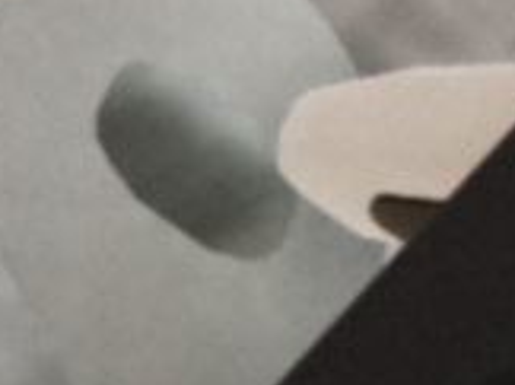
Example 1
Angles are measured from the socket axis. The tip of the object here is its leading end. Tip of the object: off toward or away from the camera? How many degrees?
Away, 5°
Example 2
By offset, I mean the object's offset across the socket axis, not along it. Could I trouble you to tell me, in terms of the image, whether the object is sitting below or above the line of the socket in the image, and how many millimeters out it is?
Below, 2 mm
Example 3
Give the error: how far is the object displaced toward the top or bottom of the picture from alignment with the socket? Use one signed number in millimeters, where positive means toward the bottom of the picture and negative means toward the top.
+2 mm
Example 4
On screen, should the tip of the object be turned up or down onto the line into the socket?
down
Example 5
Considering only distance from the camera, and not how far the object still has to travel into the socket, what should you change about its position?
Move it closer to the camera
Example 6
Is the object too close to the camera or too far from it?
Too far
